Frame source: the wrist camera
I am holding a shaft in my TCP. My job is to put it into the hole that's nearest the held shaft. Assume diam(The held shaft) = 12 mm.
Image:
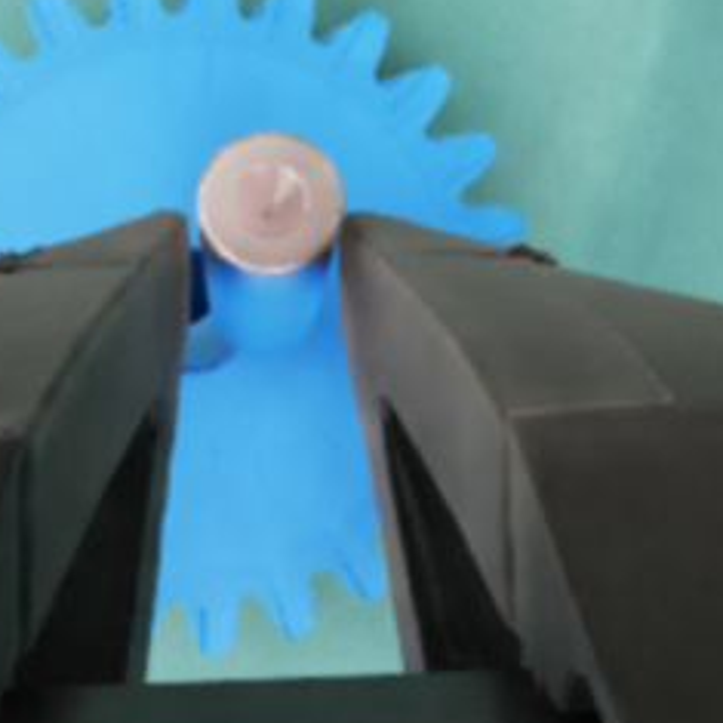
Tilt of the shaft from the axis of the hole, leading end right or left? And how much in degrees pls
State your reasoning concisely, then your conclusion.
Leading end at (262, 303)
50 mm back along its center line: (270, 200)
If it were straight, that would be at (332, 357)
The difference has a component of 58.1 px left
At about 12.37 px/mm, that's 58.1 / 12.37 = 4.7 mm
Its tail end leans asin(4.7 / 50) = 5° that way, so its leading end points right
Answer: 5° right
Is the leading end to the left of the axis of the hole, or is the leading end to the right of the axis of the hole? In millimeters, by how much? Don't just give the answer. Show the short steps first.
Leading end at (262, 303), hole at (193, 310)
Gap along the axis ≈ 3.4 mm
Pushed straight in, it lands at (259, 301)
Its miss has a component of 66.0 px right
Scale that way ≈ 8.7 px/mm
Offset = 66.0 / 8.7 = 7.6 mm
Answer: 7.6 mm right
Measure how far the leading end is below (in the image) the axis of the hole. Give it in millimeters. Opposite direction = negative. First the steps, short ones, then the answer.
Leading end at (262, 303), hole at (193, 310)
Gap along the axis ≈ 3.4 mm
Pushed straight in, it lands at (259, 301)
Its miss has a component of 7.9 px toward the top of the picture
Scale that way ≈ 8.68 px/mm
Offset = 7.9 / 8.68 = 0.9 mm
Answer: -0.9
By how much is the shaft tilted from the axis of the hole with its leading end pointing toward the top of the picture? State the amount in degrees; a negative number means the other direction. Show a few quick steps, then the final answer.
Leading end at (262, 303)
50 mm back along its center line: (270, 200)
If it were straight, that would be at (332, 357)
The difference has a component of 156.2 px toward the top of the picture
At about 12.46 px/mm, that's 156.2 / 12.46 = 12.5 mm
Its tail end leans asin(12.5 / 50) = 14° that way, so its leading end points toward the bottom of the picture
Answer: -14
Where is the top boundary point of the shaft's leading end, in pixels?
(262, 251)
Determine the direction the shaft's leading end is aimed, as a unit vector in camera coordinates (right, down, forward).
[-0.07, 0.22, 0.97]
